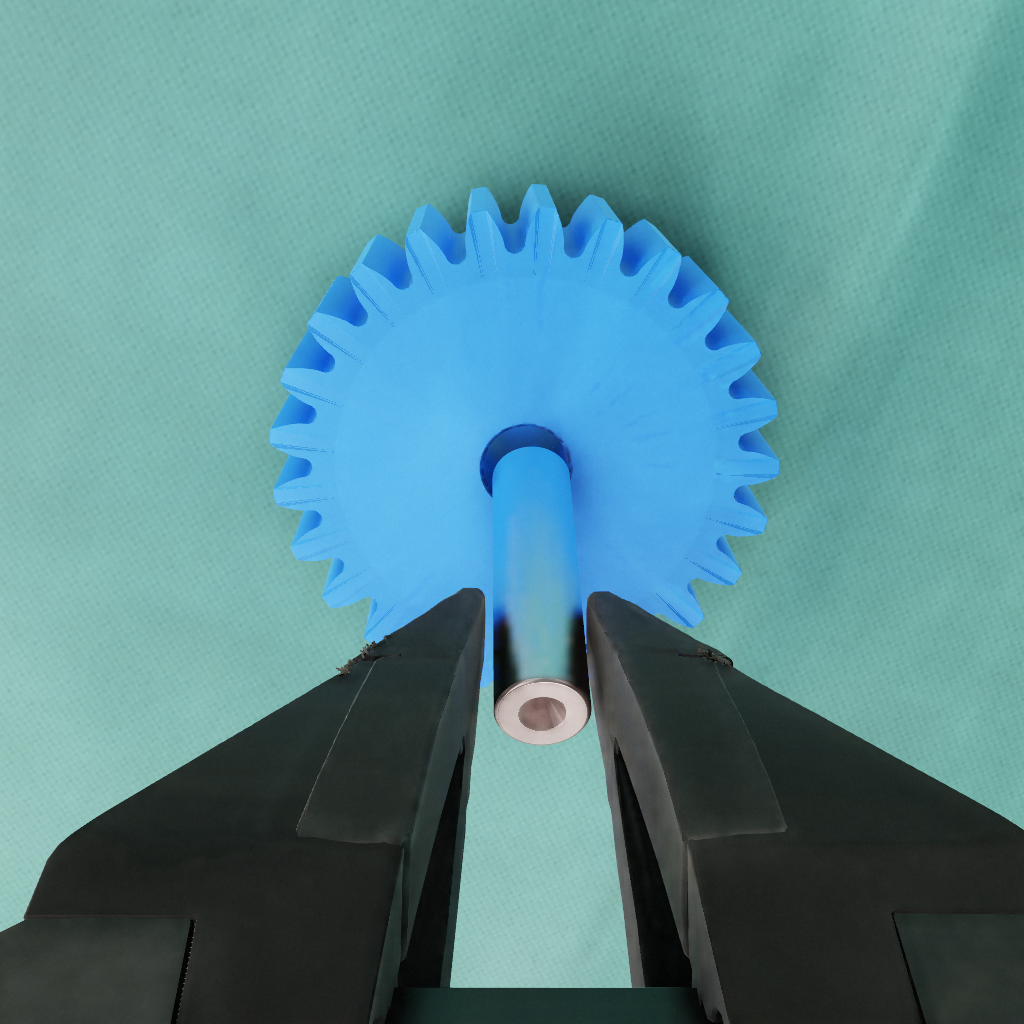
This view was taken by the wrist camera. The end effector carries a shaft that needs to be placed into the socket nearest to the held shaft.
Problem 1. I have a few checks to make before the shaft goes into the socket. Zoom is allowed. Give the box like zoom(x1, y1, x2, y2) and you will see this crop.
zoom(370, 350, 750, 730)
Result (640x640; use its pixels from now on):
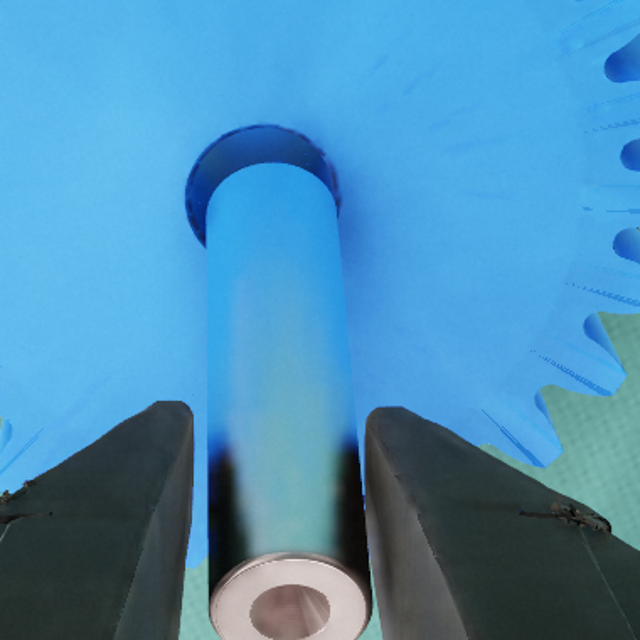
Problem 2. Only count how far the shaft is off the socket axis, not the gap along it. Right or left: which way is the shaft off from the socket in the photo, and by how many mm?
Right, 0.6 mm
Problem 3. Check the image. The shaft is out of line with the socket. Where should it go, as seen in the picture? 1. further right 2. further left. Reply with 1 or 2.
2
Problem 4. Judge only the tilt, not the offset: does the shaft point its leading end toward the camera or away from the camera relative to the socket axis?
Toward
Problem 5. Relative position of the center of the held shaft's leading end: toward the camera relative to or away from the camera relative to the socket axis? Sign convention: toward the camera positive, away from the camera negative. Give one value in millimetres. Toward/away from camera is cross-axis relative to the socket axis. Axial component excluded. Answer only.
-0.1
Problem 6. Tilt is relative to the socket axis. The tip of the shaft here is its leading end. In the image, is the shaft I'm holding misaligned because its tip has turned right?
Yes
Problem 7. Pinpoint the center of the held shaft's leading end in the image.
(271, 213)
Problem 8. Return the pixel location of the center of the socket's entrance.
(263, 198)
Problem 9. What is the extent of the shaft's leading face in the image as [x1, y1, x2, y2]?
[206, 159, 335, 265]
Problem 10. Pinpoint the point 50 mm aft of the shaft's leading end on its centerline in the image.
(290, 613)
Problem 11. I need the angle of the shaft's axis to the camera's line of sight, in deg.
35.4°
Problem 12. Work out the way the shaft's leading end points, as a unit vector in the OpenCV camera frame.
[-0.02, -0.60, 0.80]
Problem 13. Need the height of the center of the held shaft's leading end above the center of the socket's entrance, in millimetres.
4.1 mm
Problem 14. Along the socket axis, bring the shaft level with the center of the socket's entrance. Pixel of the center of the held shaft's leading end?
(269, 199)
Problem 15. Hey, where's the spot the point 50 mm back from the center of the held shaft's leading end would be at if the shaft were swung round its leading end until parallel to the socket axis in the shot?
(298, 459)
